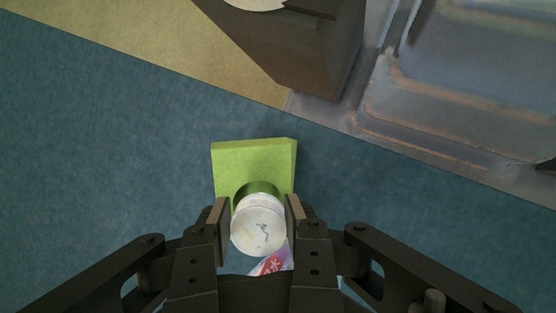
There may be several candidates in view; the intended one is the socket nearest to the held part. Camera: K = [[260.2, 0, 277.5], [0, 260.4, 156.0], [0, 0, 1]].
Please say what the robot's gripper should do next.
Swing the held part's back end 11.1 deg right and 8.6 deg away from the camera, pivoting on its leading end. Move the held part 0.001 m right and 0.002 m towards the camera. Then guide it straight in.
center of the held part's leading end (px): (260, 215)
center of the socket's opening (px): (257, 202)
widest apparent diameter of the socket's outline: 50 px
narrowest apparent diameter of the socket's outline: 43 px
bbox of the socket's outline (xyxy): [232, 180, 281, 223]
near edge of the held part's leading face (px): (254, 192)
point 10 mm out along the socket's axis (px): (259, 210)
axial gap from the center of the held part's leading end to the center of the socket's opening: 0.014 m
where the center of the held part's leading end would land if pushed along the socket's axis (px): (257, 205)
